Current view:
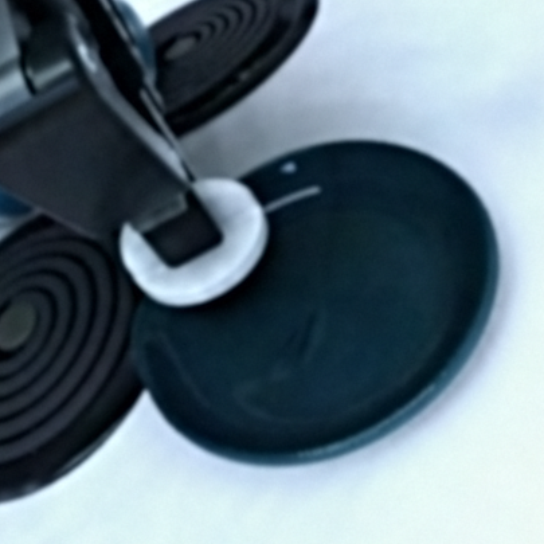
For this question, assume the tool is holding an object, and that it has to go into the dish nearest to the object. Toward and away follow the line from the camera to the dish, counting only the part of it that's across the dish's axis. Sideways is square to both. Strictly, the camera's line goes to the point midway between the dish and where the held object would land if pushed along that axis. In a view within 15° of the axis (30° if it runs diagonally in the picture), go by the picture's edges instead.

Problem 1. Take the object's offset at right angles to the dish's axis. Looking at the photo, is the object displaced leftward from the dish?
Yes

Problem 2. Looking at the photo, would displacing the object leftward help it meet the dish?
No

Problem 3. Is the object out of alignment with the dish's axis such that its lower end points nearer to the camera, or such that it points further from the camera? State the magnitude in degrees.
further, 2°

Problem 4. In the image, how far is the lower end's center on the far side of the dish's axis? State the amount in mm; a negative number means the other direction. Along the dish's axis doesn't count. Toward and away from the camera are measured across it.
28.3

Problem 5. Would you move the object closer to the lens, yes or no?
Yes

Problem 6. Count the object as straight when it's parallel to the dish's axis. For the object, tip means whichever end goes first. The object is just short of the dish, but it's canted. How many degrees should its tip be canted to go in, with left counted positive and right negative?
-3°

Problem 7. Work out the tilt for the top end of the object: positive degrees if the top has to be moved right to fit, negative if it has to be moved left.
-3°

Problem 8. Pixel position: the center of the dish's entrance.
(295, 271)

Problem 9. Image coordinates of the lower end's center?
(199, 245)

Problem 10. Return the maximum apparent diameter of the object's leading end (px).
141 px

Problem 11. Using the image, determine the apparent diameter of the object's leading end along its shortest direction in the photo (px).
93 px

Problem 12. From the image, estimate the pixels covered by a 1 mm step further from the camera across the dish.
2.2

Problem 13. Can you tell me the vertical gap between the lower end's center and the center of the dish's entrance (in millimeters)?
10.5 mm

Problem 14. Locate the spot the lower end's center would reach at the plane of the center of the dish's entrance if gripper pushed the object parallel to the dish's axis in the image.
(214, 262)
